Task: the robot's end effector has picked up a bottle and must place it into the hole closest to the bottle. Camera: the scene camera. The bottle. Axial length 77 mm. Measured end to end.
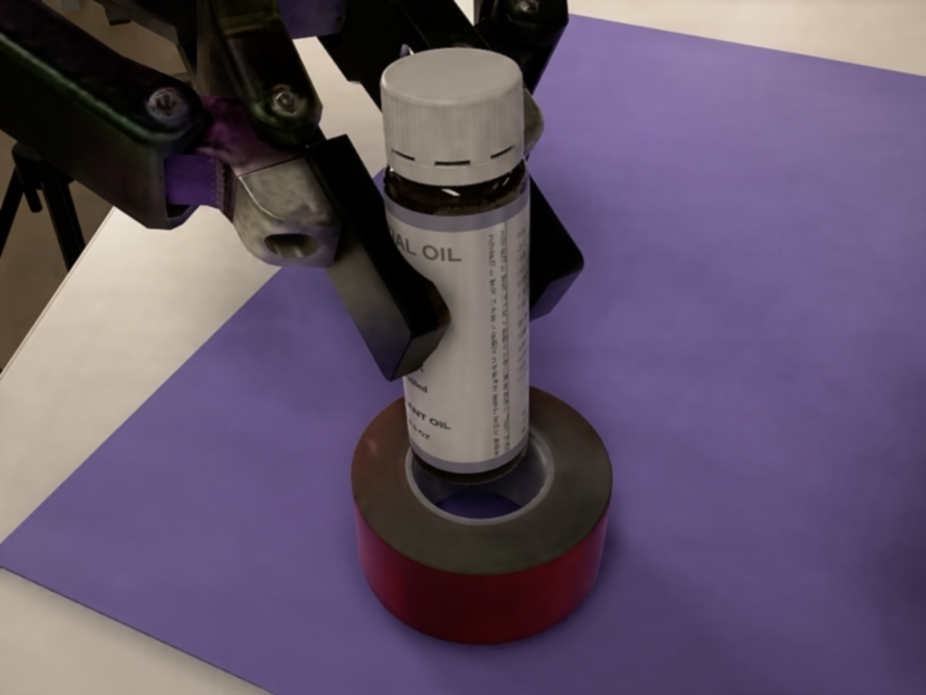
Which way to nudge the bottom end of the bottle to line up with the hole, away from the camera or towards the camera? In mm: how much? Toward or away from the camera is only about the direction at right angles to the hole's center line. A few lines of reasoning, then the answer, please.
Leading end at [469, 444], hole at [478, 463]
Gap along the axis ≈ 2.5 mm
Pushed straight in, it lands at [469, 453]
Its miss has a component of 10.3 px away from the camera
Scale that way ≈ 3.78 px/mm
Offset = 10.3 / 3.78 = 2.7 mm
=> 2.7 mm towards
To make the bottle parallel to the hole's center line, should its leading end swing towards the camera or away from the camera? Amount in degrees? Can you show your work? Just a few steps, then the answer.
If it were straight, the bottle would be seen about 42° from end-on
It's seen about 46° from end-on
Its back end leans 46 - 42 = 4° away from the camera, so its leading end points towards the camera
=> 4° away
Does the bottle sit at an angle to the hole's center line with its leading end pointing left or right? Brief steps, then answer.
Leading end at [469, 444]
50 mm back along its center line: [458, 227]
If it were straight, that would be at [471, 237]
The difference has a component of 12.9 px left
At about 6.06 px/mm, that's 12.9 / 6.06 = 2.1 mm
Its back end leans asin(2.1 / 50) = 2° that way, so its leading end points right
=> right
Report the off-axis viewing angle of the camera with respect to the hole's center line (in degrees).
41
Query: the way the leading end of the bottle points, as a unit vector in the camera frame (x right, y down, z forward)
[0.04, 0.79, 0.62]
